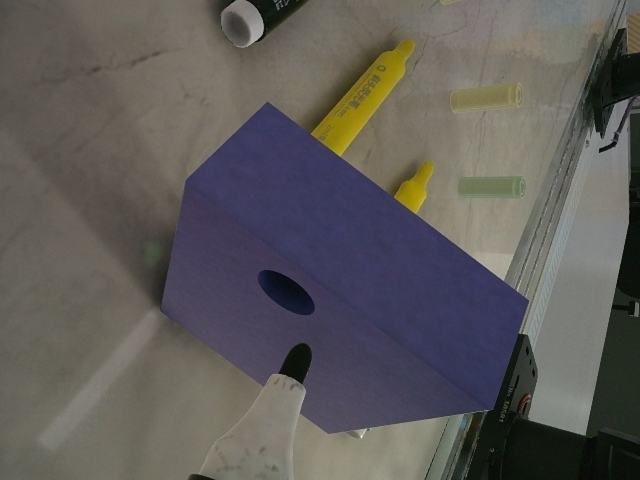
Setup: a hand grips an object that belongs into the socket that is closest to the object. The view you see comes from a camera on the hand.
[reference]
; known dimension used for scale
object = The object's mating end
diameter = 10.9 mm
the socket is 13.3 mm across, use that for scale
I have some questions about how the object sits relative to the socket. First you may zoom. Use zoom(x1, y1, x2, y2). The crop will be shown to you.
zoom(160, 150, 490, 480)
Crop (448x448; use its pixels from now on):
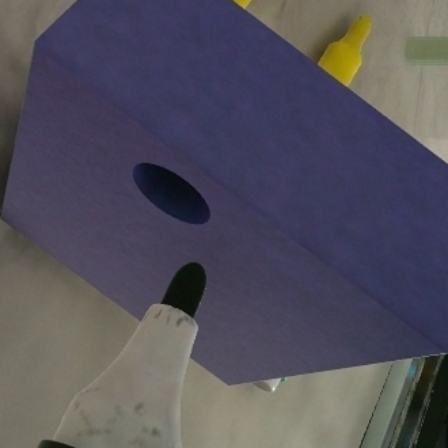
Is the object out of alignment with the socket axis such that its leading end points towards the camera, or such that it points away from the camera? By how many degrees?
away, 4 degrees
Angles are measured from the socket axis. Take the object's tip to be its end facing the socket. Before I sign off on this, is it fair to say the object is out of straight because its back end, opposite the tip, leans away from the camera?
No
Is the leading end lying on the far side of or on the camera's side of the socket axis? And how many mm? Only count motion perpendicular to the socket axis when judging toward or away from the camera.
camera's side, 4.7 mm
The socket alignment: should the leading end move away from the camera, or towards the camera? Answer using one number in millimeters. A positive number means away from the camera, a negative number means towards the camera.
4.7
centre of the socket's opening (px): [170, 194]
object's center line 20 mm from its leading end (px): [130, 416]
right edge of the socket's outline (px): [208, 220]
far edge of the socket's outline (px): [161, 210]
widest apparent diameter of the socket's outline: 92 px
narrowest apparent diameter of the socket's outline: 38 px
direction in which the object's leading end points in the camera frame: [0.36, -0.72, 0.59]
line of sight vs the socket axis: 66 degrees
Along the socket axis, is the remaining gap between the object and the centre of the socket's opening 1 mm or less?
no
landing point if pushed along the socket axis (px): [227, 216]
